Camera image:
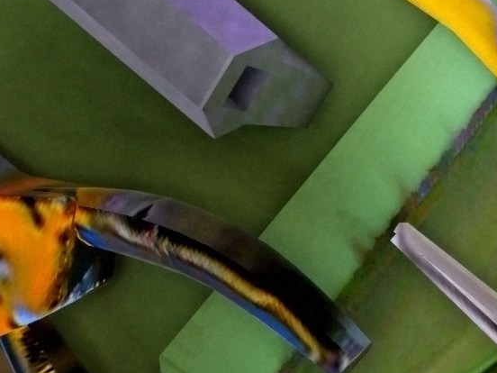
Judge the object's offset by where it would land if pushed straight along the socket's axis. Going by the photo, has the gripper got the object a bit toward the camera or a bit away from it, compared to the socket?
A bit away from the camera, 9.6 mm.
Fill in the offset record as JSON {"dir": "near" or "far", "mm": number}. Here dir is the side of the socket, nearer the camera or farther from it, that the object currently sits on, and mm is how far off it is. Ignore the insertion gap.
{"dir": "far", "mm": 9.6}
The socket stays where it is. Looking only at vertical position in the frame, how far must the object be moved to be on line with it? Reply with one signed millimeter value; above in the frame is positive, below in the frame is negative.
+1.7 mm
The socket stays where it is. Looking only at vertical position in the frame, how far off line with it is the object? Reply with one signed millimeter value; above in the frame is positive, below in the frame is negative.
-1.7 mm
